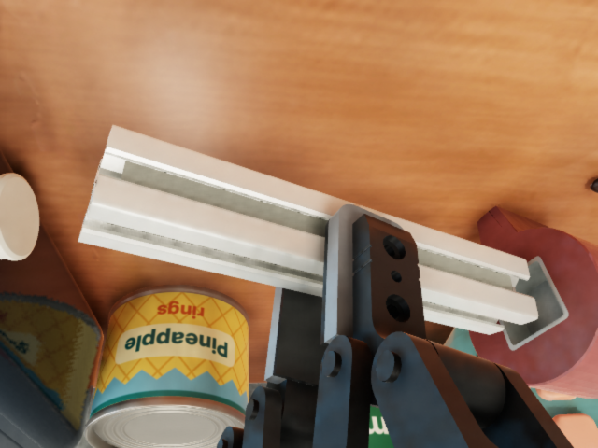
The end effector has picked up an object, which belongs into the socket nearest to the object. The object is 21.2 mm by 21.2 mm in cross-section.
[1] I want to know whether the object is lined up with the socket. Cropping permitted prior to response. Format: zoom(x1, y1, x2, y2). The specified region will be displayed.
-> zoom(358, 170, 598, 410)
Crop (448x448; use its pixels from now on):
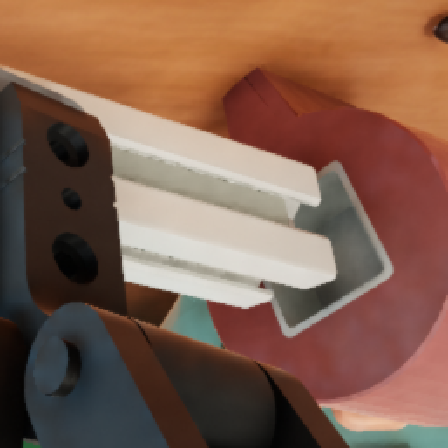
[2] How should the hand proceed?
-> Turn the object 14 deg counterclockwise, as seen from its back end. Shift the object 2.1 mm farther from the camera. Then slide it straight in.
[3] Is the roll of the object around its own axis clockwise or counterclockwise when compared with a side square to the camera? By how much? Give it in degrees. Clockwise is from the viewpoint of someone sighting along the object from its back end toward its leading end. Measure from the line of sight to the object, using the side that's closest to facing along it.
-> counterclockwise, 30 deg
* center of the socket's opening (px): (311, 248)
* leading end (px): (276, 238)
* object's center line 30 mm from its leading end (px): (149, 203)
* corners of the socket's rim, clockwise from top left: (249, 230), (334, 167), (386, 270), (288, 330)
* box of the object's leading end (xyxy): [223, 163, 338, 309]
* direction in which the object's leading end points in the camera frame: [0.88, 0.25, 0.41]
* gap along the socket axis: 11.8 mm
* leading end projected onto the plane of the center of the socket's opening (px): (321, 251)
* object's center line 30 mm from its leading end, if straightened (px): (149, 200)
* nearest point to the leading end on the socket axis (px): (267, 235)
